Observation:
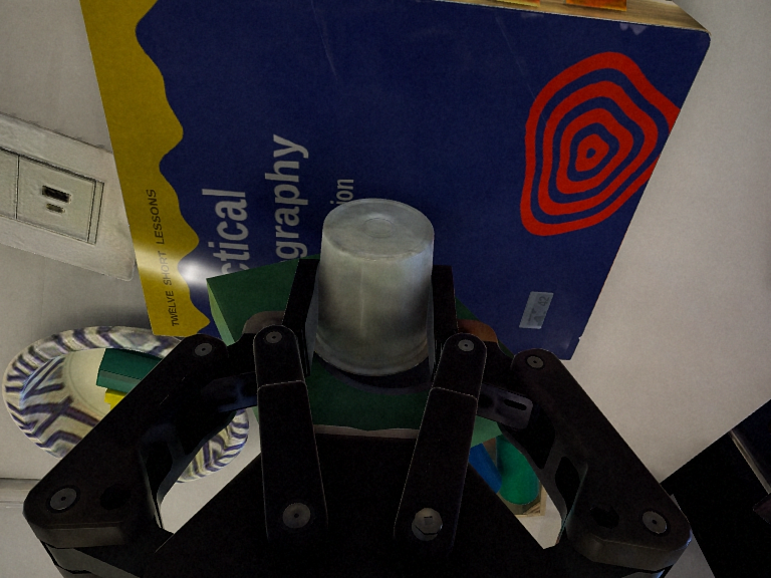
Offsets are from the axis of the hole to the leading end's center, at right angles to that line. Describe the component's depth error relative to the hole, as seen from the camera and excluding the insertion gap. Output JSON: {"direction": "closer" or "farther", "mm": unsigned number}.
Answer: {"direction": "farther", "mm": 4.0}
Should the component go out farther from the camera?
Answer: No
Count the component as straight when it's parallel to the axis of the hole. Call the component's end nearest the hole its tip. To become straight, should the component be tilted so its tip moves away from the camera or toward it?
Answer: It should be tilted so its tip moves toward the camera.
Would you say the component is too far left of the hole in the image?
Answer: Yes
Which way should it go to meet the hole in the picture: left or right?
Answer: Right
